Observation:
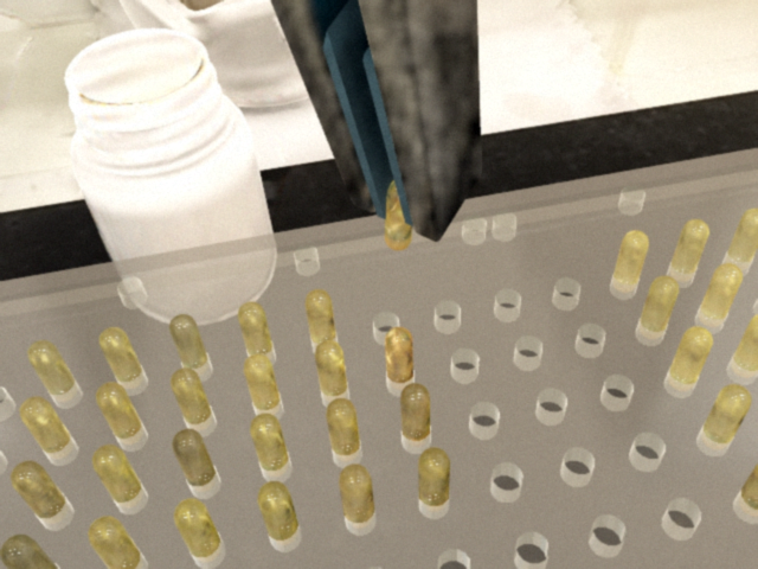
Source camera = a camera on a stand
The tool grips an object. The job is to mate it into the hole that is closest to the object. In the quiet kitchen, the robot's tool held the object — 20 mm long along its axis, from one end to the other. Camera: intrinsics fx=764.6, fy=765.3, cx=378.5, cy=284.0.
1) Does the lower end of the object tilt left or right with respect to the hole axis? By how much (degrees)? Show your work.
Lower end at (397, 246)
10 mm back along its center line: (399, 214)
If it were straight, that would be at (396, 212)
The difference has a component of 2.9 px right
At about 4.69 px/mm, that's 2.9 / 4.69 = 0.6 mm
Its upper end leans asin(0.6 / 10) = 3° that way, so its lower end points left
=> Left, 3°

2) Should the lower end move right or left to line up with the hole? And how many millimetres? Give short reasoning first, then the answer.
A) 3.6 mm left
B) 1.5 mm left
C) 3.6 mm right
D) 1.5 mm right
Lower end at (397, 246), hole at (386, 321)
Gap along the axis ≈ 22.5 mm
Pushed straight in, it lands at (400, 312)
Its miss has a component of 15.0 px right
Scale that way ≈ 4.11 px/mm
Offset = 15.0 / 4.11 = 3.6 mm
=> A

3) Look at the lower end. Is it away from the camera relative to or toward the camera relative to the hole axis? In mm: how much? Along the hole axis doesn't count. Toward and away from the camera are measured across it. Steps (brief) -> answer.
Lower end at (397, 246), hole at (386, 321)
Gap along the axis ≈ 22.5 mm
Pushed straight in, it lands at (400, 312)
Its miss has a component of 8.6 px away from the camera
Scale that way ≈ 3.14 px/mm
Offset = 8.6 / 3.14 = 2.7 mm
=> Away, 2.7 mm
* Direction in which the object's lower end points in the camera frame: [-0.01, 0.64, 0.77]
